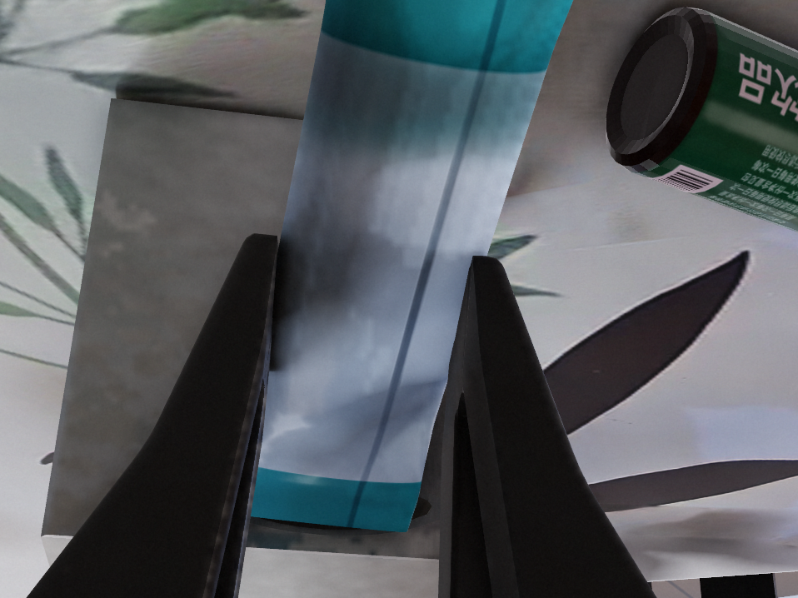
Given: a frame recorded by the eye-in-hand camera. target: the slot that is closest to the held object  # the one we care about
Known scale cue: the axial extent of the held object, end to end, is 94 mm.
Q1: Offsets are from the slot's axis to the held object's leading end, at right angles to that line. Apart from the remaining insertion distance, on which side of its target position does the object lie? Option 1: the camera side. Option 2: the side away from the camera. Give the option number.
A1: 1
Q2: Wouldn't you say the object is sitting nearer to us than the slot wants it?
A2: Yes
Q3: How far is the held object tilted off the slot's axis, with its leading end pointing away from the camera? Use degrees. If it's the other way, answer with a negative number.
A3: -21
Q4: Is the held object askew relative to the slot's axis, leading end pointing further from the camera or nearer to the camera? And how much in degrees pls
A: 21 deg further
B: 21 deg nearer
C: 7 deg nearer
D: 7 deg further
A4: B
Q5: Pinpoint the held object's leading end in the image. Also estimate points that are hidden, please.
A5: (317, 521)
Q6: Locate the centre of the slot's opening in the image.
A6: (325, 501)
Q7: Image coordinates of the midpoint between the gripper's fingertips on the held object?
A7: (370, 272)
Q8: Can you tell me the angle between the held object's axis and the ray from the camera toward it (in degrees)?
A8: 43 deg
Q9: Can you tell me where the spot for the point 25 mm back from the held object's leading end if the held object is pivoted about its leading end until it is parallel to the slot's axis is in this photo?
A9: (340, 447)
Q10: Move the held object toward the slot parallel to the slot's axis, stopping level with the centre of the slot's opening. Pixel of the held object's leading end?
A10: (315, 526)
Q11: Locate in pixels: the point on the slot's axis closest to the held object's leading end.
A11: (327, 496)
